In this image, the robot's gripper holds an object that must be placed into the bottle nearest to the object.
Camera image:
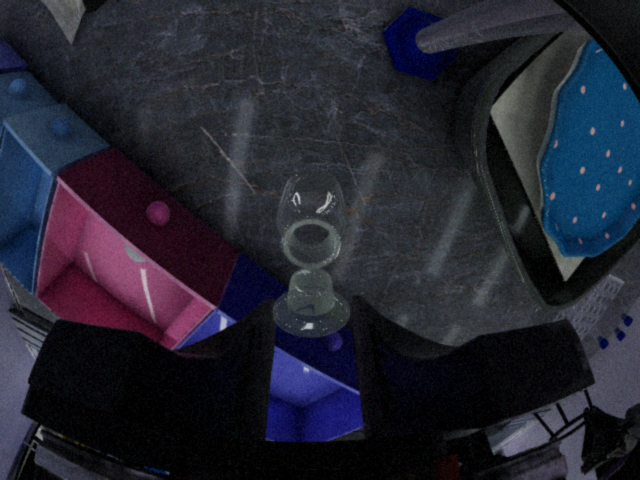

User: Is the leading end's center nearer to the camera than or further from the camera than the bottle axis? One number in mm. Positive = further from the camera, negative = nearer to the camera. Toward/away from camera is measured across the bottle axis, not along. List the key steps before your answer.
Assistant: Leading end at [310, 281], bottle at [311, 244]
Gap along the axis ≈ 13.3 mm
Pushed straight in, it lands at [311, 268]
Its miss has a component of 23.2 px further from the camera
Scale that way ≈ 1.5 px/mm
Offset = 23.2 / 1.5 = 15.5 mm
Answer: 15.5

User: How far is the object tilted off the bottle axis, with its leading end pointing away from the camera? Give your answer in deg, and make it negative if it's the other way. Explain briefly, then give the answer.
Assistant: Leading end at [310, 281]
20 mm back along its center line: [311, 311]
If it were straight, that would be at [310, 306]
The difference has a component of 4.9 px further from the camera
At about 1.5 px/mm, that's 4.9 / 1.5 = 3.3 mm
Its back end leans asin(3.3 / 20) = 9° that way, so its leading end points nearer to the camera
Answer: -9

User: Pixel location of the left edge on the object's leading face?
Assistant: [290, 281]

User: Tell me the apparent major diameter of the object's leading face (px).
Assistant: 42 px

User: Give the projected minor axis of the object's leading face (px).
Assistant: 28 px

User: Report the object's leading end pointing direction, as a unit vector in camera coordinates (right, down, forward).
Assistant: [-0.03, -0.62, 0.78]

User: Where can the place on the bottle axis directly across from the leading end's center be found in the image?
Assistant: [310, 257]
